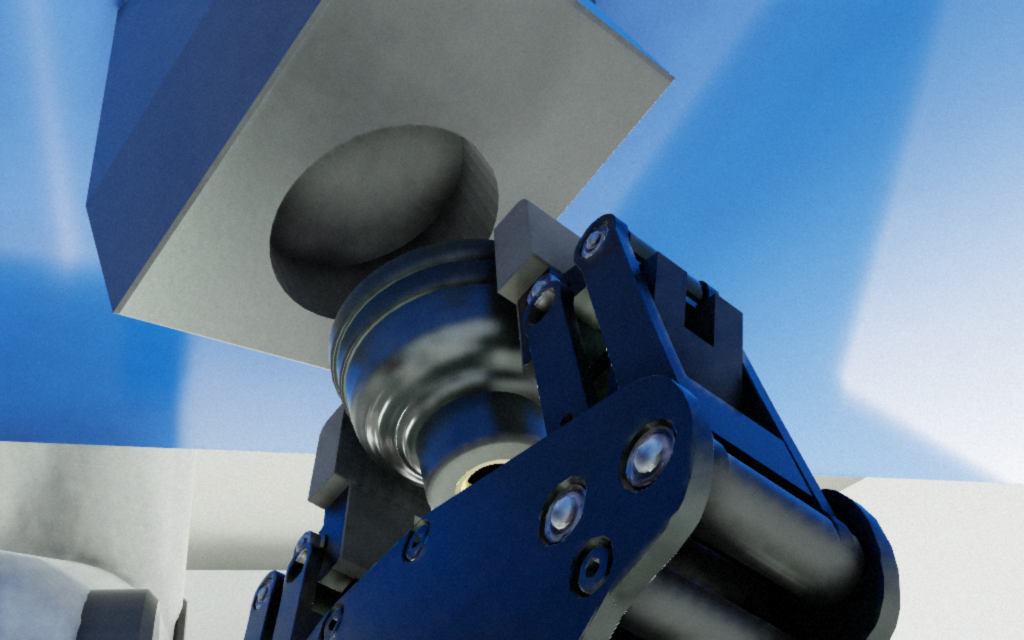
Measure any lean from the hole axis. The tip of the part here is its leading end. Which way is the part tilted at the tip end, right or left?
Right
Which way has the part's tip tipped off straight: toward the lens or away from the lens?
Away from the lens, by 8°.
